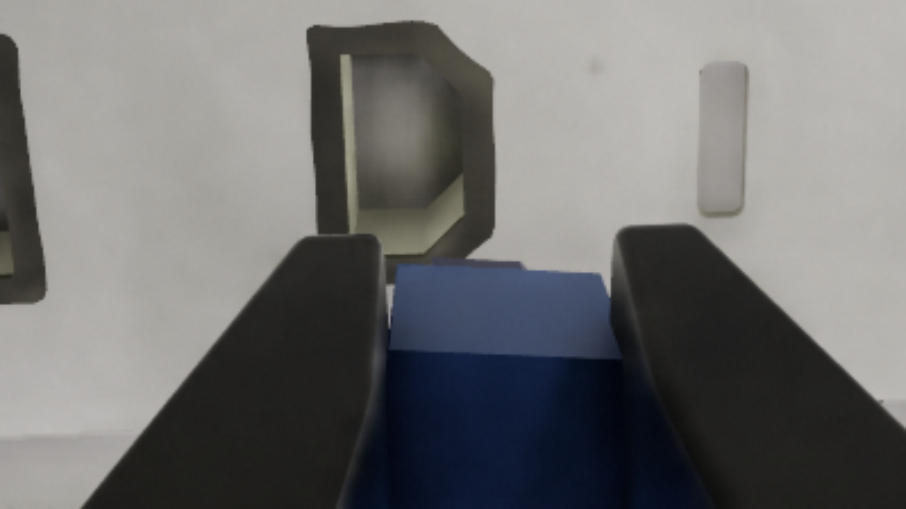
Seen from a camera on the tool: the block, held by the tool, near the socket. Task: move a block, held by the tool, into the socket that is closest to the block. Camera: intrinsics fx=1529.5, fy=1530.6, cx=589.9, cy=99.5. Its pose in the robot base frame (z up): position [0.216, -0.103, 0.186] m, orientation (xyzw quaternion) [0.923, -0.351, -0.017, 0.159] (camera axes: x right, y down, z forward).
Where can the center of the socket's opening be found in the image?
(403, 158)

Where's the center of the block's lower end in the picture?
(483, 381)

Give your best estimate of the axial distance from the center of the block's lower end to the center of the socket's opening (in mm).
32.1 mm

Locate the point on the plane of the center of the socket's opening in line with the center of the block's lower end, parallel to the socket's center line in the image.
(478, 202)

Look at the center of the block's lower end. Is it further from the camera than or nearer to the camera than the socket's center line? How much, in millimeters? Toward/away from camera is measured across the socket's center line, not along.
further, 3.9 mm

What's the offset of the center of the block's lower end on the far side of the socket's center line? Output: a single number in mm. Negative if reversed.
3.9

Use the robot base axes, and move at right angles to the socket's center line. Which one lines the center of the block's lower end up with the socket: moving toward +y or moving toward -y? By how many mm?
+y, 7.3 mm

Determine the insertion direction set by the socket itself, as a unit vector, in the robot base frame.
[0.00, 0.00, -1.00]

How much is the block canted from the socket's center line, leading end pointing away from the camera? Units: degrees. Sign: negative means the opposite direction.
9

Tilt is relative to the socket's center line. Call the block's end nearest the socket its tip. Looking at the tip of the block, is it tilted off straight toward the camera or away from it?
Away

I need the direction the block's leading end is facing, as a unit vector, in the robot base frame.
[-0.11, -0.10, -0.99]

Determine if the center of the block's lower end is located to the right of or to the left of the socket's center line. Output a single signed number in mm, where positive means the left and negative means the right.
-6.5

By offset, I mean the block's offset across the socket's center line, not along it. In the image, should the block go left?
Yes

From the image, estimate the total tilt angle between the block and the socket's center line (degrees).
9°
